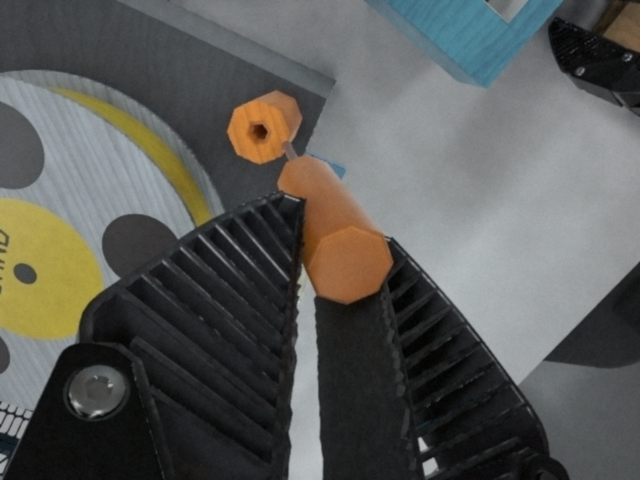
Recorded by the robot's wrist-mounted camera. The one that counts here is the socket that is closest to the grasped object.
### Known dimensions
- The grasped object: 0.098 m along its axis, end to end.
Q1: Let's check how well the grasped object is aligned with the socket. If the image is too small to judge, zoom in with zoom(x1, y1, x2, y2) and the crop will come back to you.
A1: zoom(230, 70, 360, 200)
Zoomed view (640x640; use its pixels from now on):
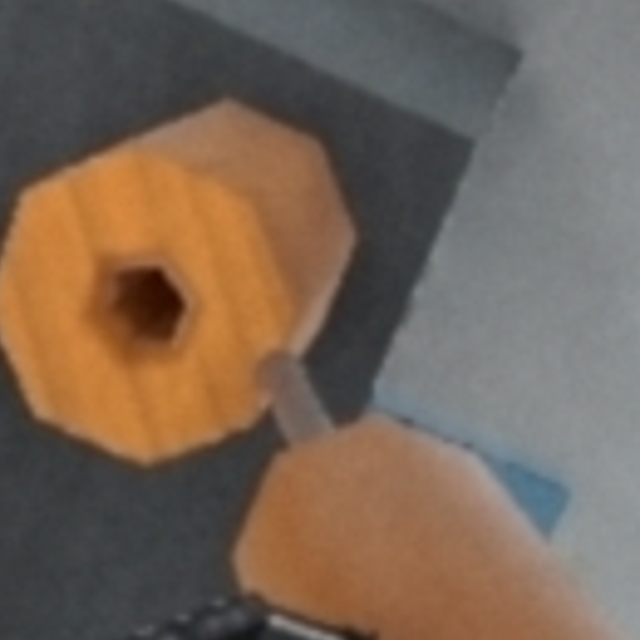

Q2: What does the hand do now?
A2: Tilt the grasped object's back end 14° left, pivoting on its leading end. Move the grasped object 10.6 mm left and 3.8 mm up in the image. Then push it straight in.
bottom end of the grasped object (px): [276, 369]
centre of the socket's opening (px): [140, 309]
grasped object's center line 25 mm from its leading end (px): [318, 448]
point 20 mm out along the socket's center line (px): [82, 358]
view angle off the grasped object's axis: 13°
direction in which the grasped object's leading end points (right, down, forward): [-0.18, -0.40, 0.90]
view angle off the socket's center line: 15°

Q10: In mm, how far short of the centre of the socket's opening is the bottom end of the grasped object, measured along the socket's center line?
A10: Can't tell exactly from nearly end-on: roughly 0 to 6 mm. A side view would help.
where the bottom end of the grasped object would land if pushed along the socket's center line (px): [281, 362]
